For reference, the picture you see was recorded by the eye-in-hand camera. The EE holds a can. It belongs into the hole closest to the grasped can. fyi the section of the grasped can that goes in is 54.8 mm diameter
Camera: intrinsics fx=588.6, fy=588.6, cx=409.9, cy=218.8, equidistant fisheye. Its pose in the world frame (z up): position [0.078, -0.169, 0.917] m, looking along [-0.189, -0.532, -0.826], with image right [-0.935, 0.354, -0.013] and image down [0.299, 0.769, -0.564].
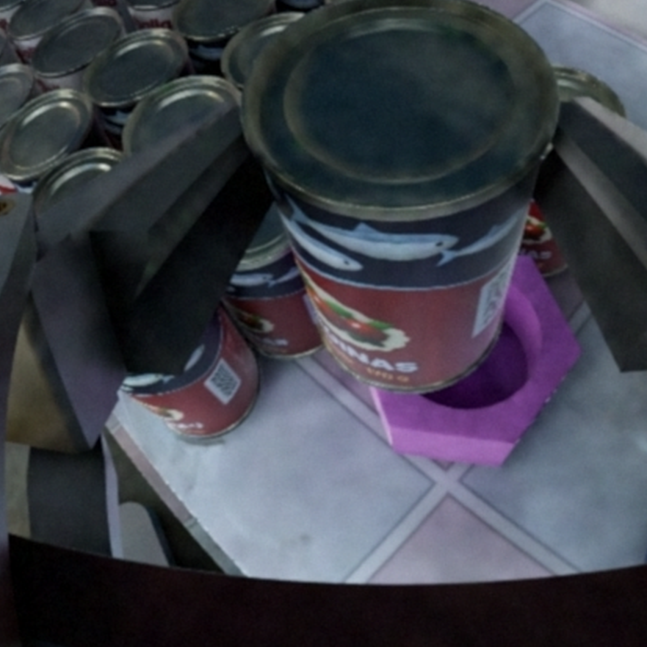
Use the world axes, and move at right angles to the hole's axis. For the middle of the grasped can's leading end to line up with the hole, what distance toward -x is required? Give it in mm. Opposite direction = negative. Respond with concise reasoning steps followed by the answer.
Move to the right ≈ 19.3 mm, along [-0.90, 0.44, 0.00]
Move further from the camera ≈ 12.5 mm, along [-0.44, -0.90, 0.00]
x: 19.3 × -0.9 + 12.5 × -0.44 = -22.9 mm
So: 22.9

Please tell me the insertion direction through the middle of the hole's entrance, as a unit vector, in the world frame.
[0.00, 0.00, -1.00]

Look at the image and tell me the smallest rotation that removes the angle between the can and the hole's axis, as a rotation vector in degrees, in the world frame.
[0, 0, 0]

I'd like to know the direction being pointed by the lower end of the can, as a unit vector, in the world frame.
[-0.01, -0.01, -1.00]

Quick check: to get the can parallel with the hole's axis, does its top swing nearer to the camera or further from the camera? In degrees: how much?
further, 1 degree

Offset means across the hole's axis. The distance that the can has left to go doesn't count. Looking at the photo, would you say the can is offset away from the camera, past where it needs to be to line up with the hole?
No

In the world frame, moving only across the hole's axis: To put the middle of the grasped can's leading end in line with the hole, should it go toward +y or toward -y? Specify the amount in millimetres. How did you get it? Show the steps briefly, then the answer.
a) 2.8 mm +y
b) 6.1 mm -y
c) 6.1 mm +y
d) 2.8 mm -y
Move to the right ≈ 19.3 mm, along [-0.90, 0.44, 0.00]
Move further from the camera ≈ 12.5 mm, along [-0.44, -0.90, 0.00]
y: 19.3 × 0.44 + 12.5 × -0.9 = -2.8 mm
So: d
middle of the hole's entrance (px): x=466, y=335
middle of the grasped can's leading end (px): x=409, y=304
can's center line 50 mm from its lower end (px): x=405, y=205
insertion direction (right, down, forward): [0.01, 0.56, 0.83]
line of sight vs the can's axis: 25 degrees
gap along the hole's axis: 49.1 mm
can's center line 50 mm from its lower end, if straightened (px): x=406, y=204
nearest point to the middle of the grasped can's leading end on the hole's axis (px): x=477, y=272
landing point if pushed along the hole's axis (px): x=411, y=362
